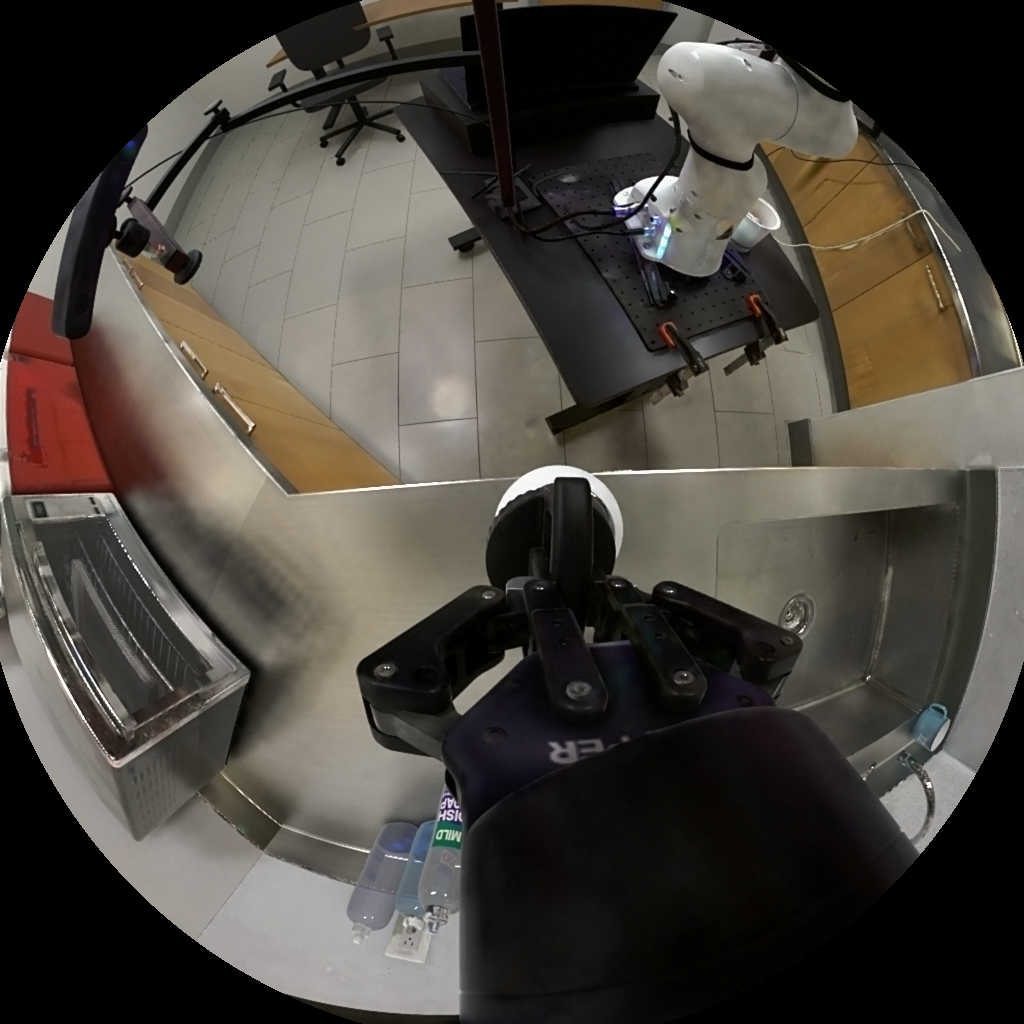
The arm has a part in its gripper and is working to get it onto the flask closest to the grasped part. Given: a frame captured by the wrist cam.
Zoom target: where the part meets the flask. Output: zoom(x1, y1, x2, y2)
zoom(400, 390, 660, 650)
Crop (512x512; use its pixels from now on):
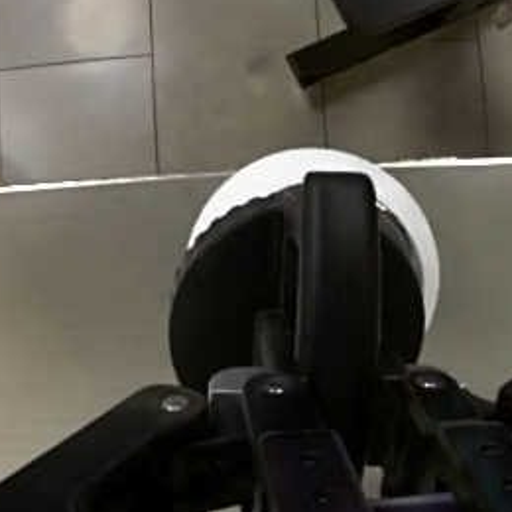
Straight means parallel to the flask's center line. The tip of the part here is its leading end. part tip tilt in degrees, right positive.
-7
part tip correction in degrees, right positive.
7
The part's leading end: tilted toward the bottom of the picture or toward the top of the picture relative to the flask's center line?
Up
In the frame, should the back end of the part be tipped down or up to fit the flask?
up
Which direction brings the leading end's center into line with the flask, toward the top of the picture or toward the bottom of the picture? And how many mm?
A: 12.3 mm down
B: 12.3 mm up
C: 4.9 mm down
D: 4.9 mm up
D
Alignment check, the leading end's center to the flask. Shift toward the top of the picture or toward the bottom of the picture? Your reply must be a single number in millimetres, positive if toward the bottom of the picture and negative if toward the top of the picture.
-4.9
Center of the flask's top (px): (321, 290)
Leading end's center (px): (289, 310)
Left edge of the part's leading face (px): (167, 314)
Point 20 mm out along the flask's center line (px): (328, 298)
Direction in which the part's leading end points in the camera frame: [-0.07, -0.21, 0.98]
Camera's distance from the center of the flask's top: 21.6 cm
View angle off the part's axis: 20 degrees
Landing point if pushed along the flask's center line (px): (287, 306)
